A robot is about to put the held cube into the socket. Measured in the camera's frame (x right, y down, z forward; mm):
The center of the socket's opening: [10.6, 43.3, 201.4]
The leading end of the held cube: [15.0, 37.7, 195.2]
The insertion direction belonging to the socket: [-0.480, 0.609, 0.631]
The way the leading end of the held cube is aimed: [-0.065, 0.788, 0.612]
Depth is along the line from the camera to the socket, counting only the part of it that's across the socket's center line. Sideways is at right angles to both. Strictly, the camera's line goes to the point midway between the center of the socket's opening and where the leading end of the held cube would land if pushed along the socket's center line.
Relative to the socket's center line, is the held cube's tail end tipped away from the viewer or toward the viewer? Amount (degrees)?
10 degrees toward
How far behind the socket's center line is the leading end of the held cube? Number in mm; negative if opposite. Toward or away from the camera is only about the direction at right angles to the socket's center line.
-0.3
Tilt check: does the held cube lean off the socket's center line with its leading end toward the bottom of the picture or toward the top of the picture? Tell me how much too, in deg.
24 degrees down
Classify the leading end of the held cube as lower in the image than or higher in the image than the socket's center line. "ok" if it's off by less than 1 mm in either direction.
ok
